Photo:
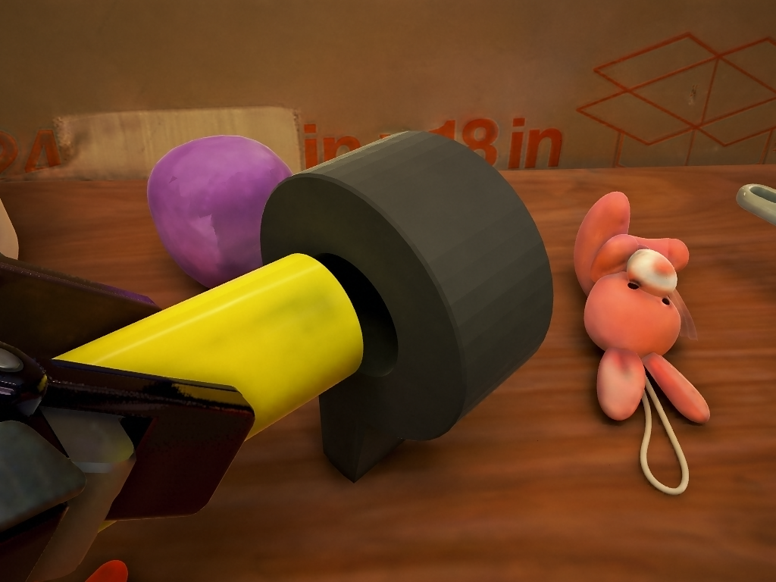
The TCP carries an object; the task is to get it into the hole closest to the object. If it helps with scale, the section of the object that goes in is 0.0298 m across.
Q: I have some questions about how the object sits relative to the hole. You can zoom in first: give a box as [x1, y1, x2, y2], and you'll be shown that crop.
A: [140, 110, 490, 460]
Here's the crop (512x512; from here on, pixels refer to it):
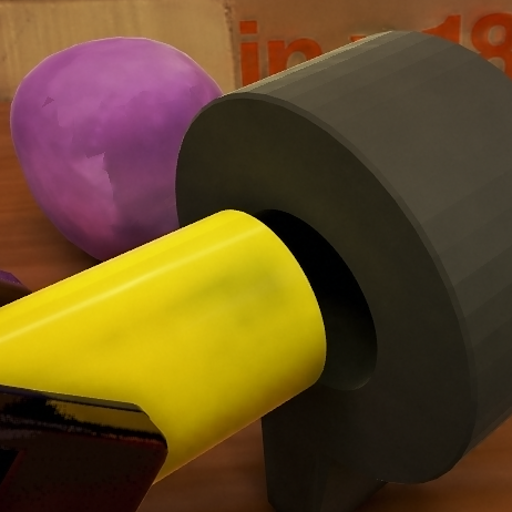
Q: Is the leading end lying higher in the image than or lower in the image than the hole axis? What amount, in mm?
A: 3.6 mm higher
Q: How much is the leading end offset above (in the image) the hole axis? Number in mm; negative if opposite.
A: 3.6
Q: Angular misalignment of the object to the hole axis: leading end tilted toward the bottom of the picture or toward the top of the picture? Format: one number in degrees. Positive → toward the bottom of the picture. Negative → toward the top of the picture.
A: 3
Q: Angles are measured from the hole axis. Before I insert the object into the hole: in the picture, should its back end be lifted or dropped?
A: Dropped
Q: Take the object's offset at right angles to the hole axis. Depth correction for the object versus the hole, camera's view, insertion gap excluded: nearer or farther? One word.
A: nearer
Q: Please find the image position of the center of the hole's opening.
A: (304, 302)
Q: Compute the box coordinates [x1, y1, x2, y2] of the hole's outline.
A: [239, 209, 377, 390]
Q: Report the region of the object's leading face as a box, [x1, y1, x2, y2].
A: [205, 208, 328, 387]
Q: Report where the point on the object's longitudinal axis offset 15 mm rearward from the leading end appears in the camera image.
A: (179, 343)
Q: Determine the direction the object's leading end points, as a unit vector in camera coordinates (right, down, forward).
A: [0.72, -0.39, 0.57]
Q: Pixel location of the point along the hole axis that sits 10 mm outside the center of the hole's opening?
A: (254, 333)
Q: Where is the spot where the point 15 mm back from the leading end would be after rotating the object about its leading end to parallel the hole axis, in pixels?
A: (182, 348)
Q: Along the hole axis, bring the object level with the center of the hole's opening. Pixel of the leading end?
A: (288, 285)
